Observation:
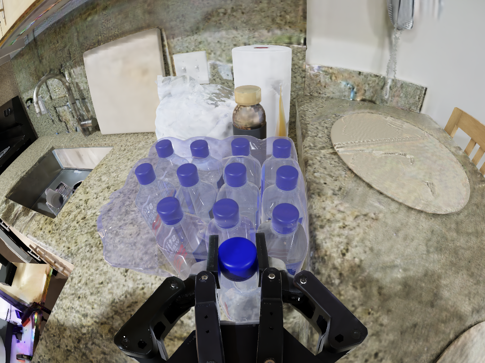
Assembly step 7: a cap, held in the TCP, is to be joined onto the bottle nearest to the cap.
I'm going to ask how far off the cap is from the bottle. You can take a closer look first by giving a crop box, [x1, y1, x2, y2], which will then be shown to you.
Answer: [190, 220, 290, 320]
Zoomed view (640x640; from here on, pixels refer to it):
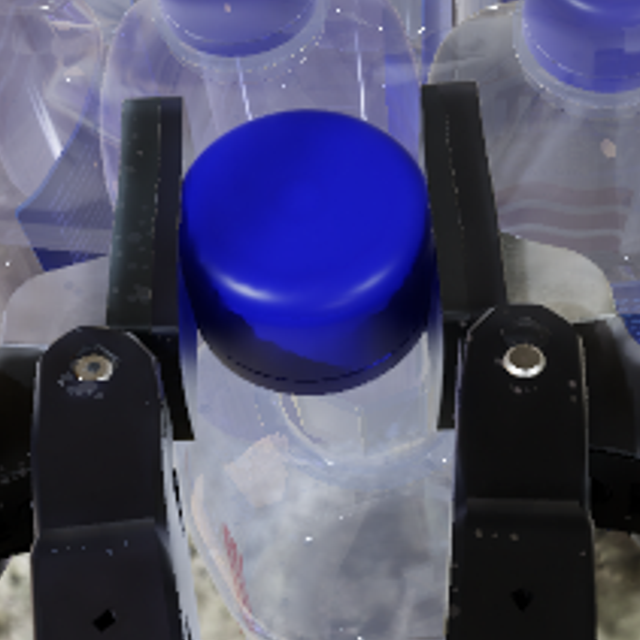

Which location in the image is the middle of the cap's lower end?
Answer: (313, 291)

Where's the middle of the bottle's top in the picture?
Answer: (364, 333)

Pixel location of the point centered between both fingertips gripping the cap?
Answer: (303, 148)

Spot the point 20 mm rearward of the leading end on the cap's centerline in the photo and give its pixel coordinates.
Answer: (299, 200)

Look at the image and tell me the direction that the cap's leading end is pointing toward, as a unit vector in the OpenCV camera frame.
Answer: [0.06, 0.80, 0.60]

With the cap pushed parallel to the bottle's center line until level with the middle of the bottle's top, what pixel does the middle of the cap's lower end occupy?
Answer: (321, 340)

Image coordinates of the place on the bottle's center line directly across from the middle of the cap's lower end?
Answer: (359, 283)

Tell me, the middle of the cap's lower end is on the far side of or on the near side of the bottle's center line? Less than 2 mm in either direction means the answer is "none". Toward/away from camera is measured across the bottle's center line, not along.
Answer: none

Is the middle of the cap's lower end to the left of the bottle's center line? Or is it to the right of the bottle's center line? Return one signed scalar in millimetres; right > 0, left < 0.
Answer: -6

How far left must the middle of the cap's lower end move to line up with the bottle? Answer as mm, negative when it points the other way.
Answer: -6

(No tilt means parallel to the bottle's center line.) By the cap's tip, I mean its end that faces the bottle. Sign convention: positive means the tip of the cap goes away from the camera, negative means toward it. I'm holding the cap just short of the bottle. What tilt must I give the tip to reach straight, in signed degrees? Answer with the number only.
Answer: 5
